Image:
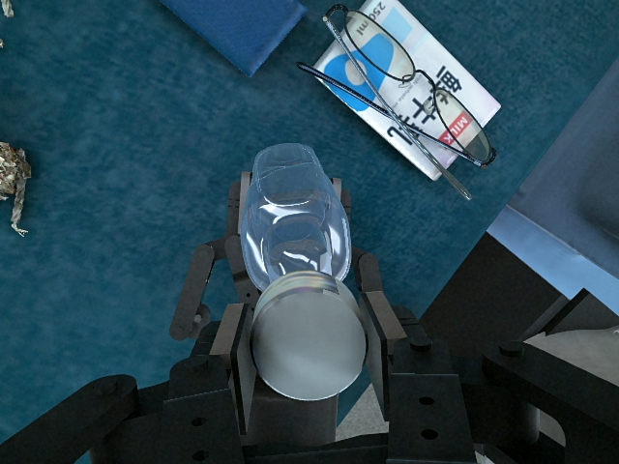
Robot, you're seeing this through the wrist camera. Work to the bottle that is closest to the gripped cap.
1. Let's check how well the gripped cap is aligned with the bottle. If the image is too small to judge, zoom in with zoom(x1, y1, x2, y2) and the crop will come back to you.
zoom(210, 200, 430, 420)
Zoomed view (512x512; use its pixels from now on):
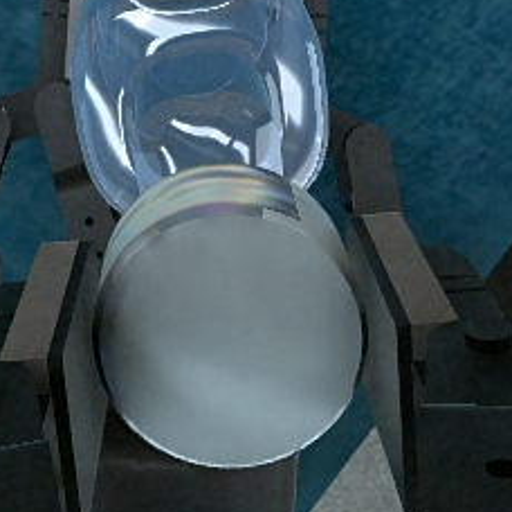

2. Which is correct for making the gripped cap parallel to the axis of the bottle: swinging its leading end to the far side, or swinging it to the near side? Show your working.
Leading end at [226, 284]
10 mm back along its center line: [229, 315]
If it were straight, that would be at [231, 323]
The difference has a component of 7.9 px to the near side
At about 6.88 px/mm, that's 7.9 / 6.88 = 1.1 mm
Its rear end leans asin(1.1 / 10) = 6° that way, so its leading end points to the far side
Answer: near side

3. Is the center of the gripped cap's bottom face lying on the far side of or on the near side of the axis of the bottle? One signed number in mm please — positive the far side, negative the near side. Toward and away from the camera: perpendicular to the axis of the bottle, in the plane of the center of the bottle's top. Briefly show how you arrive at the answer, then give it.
Leading end at [226, 284], bottle at [208, 164]
Gap along the axis ≈ 44.4 mm
Pushed straight on, it lands at [209, 155]
Its miss has a component of 9.3 px to the near side
Scale that way ≈ 5.38 px/mm
Offset = 9.3 / 5.38 = 1.7 mm
Answer: -1.7

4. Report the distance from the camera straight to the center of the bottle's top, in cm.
20.3 cm

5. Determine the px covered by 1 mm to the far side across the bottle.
5.4

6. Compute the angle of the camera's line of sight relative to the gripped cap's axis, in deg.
23°

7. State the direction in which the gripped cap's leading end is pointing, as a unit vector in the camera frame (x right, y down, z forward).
[-0.04, -0.22, 0.97]
